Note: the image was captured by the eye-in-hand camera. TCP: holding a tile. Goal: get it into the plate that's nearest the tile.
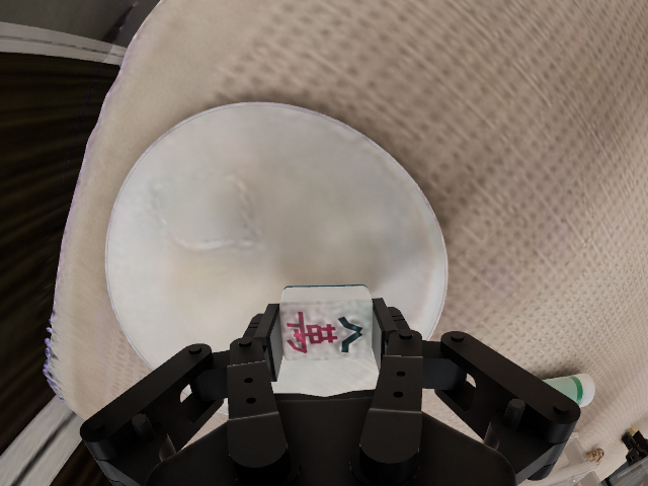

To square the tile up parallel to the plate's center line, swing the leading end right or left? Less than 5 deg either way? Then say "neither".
neither
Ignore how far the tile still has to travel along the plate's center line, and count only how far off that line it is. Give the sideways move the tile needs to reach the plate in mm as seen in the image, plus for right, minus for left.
-36 mm
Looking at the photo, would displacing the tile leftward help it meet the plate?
Yes
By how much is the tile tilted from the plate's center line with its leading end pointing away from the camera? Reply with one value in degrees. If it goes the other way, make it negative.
7
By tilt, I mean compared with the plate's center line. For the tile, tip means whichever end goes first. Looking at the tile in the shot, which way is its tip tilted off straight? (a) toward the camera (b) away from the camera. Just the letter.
b
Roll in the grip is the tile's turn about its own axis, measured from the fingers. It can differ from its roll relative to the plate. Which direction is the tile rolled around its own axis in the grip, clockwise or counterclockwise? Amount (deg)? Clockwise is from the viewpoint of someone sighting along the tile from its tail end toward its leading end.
clockwise, 2 deg
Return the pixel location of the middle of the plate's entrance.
[261, 287]
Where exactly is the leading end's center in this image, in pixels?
[326, 314]
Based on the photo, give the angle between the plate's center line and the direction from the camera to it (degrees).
32 deg
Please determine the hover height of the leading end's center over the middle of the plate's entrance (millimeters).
17 mm
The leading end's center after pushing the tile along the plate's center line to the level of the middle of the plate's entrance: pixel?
[325, 296]
